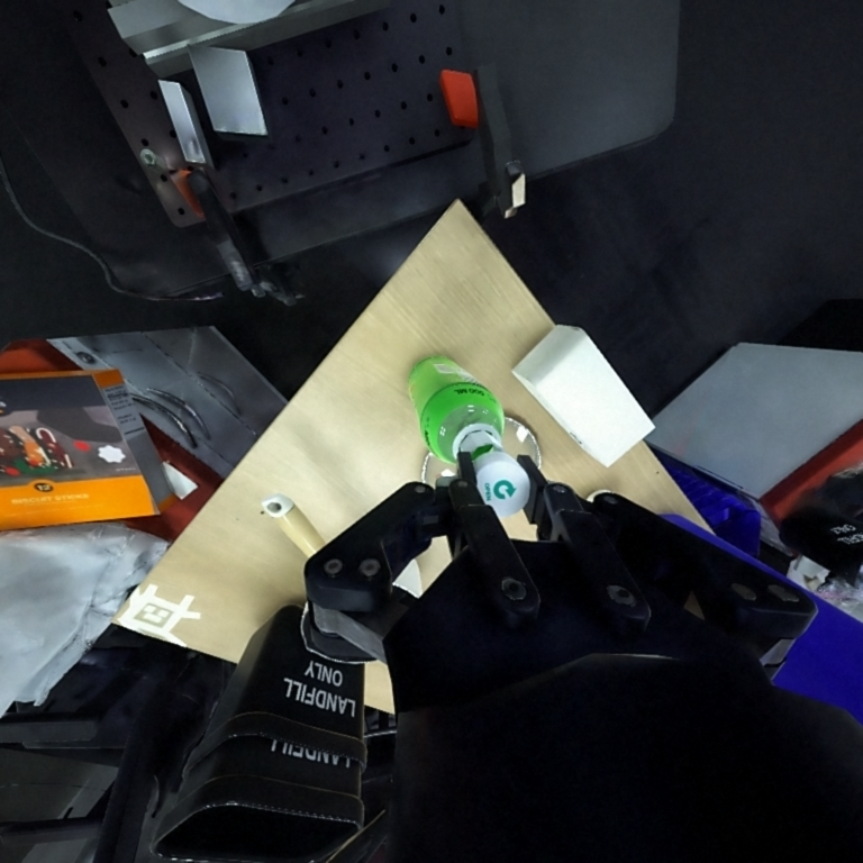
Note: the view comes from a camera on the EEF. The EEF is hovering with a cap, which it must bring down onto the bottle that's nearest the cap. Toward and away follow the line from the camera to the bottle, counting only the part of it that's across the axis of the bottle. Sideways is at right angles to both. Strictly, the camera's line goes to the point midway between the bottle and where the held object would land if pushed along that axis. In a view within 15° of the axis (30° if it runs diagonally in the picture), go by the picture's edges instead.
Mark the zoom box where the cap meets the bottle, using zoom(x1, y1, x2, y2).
zoom(460, 430, 580, 550)
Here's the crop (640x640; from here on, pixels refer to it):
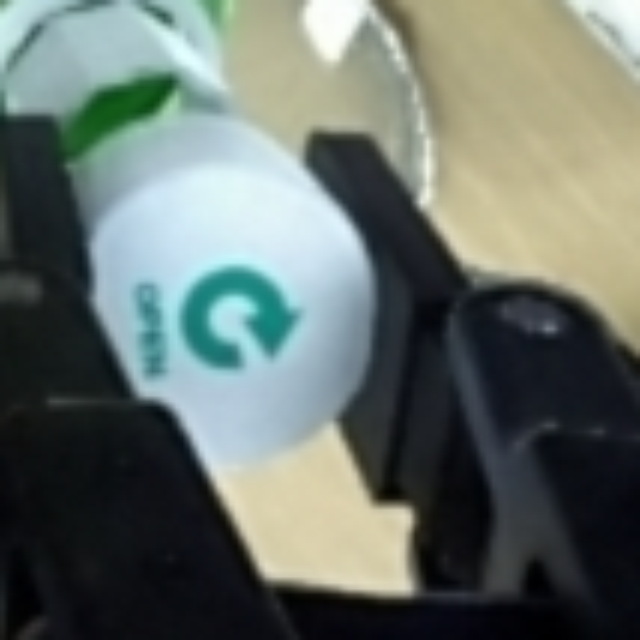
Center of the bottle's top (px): (142, 161)
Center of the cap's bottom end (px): (181, 250)
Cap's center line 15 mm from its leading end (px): (209, 298)
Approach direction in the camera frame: [-0.14, -0.38, 0.91]
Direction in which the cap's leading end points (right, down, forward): [0.03, -0.15, 0.99]
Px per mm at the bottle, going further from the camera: 7.6
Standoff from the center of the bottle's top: 12.9 mm
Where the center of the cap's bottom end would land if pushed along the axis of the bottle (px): (142, 189)
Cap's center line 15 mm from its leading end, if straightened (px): (233, 332)
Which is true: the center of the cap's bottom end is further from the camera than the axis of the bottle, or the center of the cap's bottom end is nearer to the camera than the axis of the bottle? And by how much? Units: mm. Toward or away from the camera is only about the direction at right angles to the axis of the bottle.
Further, 3.2 mm
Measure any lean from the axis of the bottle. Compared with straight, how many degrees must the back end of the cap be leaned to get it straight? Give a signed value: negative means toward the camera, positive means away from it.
+17.0°
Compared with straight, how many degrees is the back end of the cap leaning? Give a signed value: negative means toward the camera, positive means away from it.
-17.0°
